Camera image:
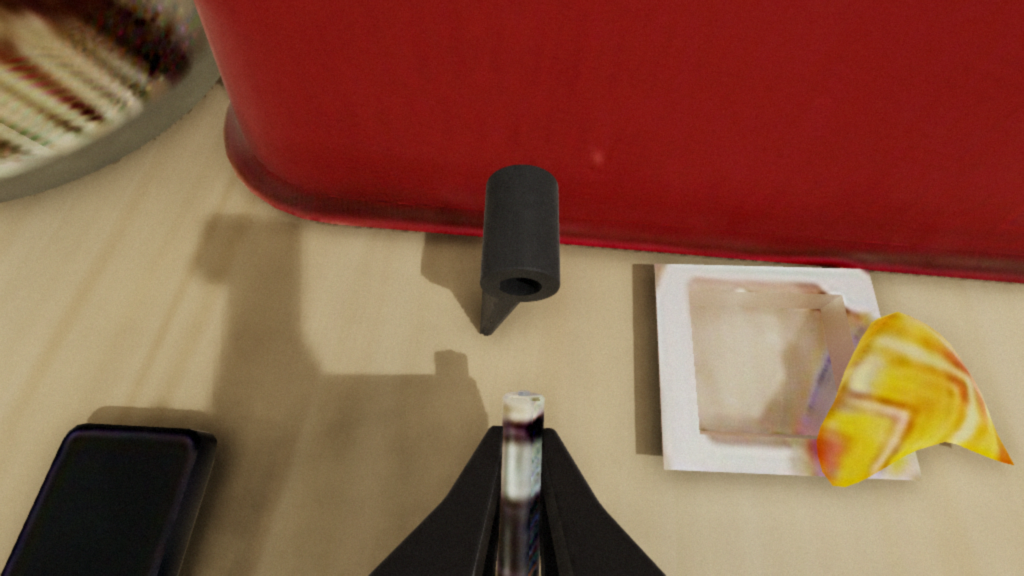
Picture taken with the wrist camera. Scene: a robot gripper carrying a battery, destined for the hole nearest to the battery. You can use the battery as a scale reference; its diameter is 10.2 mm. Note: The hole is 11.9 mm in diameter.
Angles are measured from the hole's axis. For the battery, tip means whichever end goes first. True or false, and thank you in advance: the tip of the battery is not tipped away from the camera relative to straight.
True

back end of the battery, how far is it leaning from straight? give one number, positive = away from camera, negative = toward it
+20°

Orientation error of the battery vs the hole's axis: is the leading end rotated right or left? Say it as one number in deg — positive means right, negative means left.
+1
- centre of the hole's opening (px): x=520, y=287
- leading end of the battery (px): x=523, y=391
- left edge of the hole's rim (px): x=498, y=286
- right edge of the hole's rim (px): x=542, y=287
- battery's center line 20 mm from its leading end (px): x=521, y=474
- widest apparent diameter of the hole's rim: 43 px
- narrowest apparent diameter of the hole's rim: 18 px
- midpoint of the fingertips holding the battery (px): x=521, y=446
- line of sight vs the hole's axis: 66 degrees
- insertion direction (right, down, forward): [0.03, -0.91, 0.41]
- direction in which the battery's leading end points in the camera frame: [0.04, -1.00, 0.07]
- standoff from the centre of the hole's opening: 28.5 mm
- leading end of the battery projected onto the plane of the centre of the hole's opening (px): x=525, y=286
